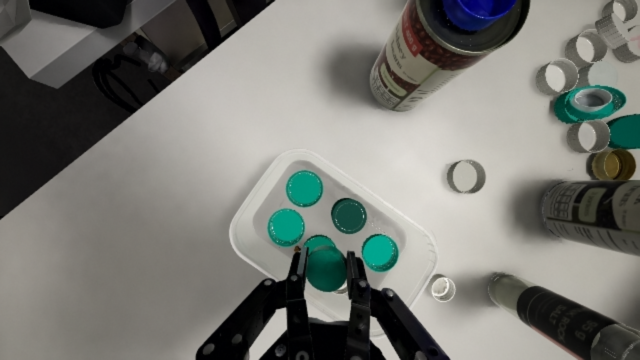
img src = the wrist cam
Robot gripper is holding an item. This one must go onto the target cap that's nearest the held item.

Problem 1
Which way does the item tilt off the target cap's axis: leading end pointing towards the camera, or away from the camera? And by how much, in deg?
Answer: Towards, 0.3°
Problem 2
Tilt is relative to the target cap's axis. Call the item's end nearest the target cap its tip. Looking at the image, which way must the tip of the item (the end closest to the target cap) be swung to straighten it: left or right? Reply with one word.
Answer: left
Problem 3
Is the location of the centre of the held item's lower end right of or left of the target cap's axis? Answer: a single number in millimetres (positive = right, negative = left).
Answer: 6.7
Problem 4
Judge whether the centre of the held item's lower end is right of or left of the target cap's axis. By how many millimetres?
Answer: Right, 6.7 mm
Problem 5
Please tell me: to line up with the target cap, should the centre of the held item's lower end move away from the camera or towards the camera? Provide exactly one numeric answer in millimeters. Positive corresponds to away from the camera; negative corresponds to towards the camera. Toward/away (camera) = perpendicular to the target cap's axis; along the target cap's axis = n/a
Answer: -3.9
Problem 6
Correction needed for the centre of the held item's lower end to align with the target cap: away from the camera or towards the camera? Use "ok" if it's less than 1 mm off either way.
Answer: Towards
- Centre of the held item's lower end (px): (327, 266)
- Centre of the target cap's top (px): (319, 254)
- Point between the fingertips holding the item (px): (326, 257)
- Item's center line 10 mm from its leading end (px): (325, 270)
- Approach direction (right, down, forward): [-0.04, 0.01, 1.00]
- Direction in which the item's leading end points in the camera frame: [0.21, -0.03, 0.98]
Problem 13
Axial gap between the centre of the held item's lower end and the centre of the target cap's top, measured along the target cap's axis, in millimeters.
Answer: Hard to tell at this size: roughly 18 to 42 mm. A closer look would help.
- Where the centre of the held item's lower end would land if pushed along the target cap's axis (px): (325, 257)
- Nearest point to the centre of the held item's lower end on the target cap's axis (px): (319, 263)
